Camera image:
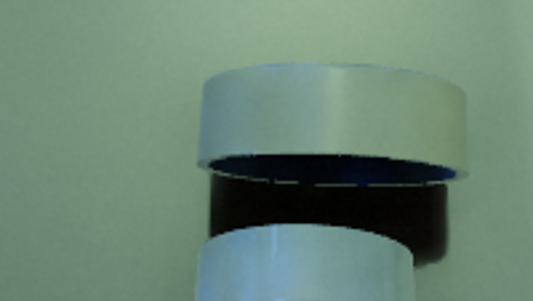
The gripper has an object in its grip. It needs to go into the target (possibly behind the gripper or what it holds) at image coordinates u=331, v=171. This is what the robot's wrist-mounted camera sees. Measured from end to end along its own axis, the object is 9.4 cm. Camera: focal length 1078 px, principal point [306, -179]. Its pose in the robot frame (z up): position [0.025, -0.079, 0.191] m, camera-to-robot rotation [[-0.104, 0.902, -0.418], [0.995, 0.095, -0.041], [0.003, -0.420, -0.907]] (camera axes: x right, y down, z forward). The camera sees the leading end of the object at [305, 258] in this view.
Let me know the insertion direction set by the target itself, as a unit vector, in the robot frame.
[-1.00, -0.07, 0.01]
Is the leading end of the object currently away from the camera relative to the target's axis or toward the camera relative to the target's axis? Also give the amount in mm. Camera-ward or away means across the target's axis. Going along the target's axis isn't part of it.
Hard to tell from this view: somewhere between 7.0 mm toward and 7.0 mm away. I'd look again from closer, or from another side.
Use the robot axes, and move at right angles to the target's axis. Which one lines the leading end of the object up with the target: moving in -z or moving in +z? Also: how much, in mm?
Unclear from this view: somewhere between 6.0 mm -z and 8.0 mm +z. I'd look again from closer, or from another side.
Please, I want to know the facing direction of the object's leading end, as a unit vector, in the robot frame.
[-0.97, -0.08, -0.22]
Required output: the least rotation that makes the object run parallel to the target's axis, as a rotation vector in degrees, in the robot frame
[-1, 13, -1]
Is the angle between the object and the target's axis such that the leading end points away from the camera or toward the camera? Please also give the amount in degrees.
away, 13 deg
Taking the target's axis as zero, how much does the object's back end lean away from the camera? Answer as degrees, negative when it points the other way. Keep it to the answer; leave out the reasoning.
-13
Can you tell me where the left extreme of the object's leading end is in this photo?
[198, 255]
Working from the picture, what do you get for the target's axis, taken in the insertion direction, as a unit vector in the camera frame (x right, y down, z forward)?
[0.04, -0.91, 0.41]
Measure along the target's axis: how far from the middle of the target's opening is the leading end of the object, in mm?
11.7 mm
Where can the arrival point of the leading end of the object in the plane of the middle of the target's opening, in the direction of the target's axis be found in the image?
[308, 173]
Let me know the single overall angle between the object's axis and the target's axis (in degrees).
13 deg
